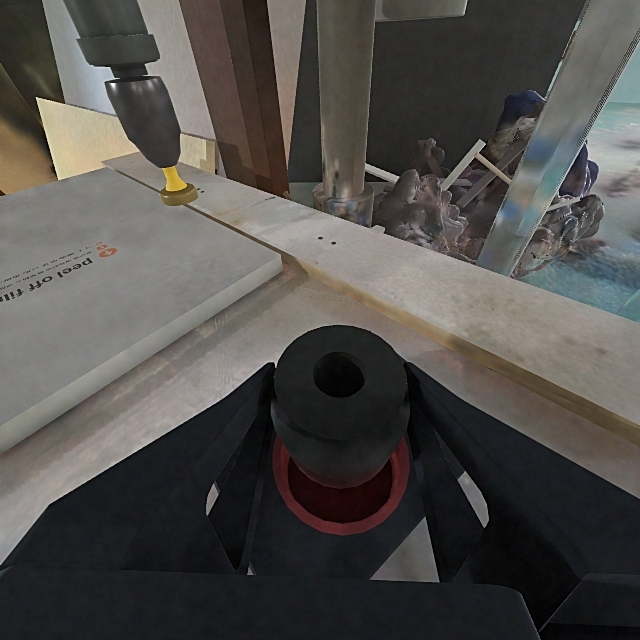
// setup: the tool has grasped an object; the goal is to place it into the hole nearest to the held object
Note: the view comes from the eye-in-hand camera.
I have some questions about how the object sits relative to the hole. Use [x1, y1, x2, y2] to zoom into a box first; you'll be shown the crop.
[150, 270, 440, 560]
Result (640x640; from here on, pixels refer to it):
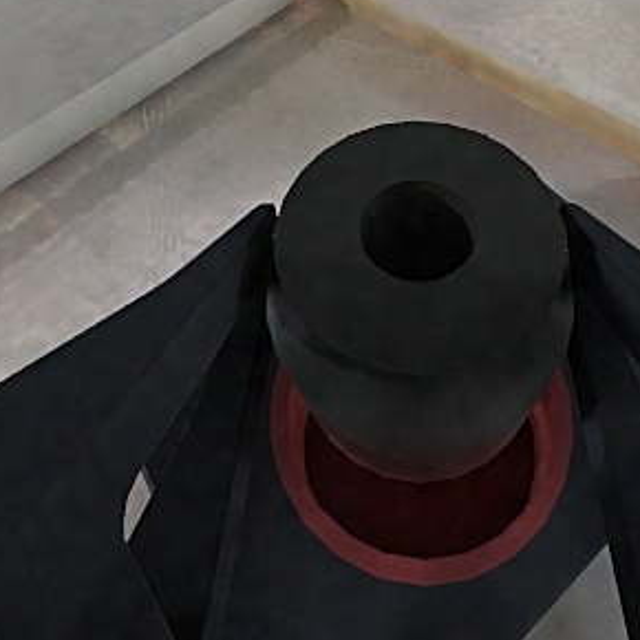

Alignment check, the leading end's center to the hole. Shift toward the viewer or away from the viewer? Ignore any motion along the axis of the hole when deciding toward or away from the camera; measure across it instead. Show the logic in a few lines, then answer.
Leading end at (416, 349), hole at (418, 397)
Gap along the axis ≈ 1.1 mm
Pushed straight in, it lands at (416, 352)
Its miss has a component of 45.6 px away from the viewer
Scale that way ≈ 5.04 px/mm
Offset = 45.6 / 5.04 = 9.0 mm
Answer: toward
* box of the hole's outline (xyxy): [287, 277, 554, 559]
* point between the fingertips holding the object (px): (416, 229)
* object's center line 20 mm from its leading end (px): (417, 305)
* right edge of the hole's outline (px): (553, 404)
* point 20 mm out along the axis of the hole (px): (419, 357)
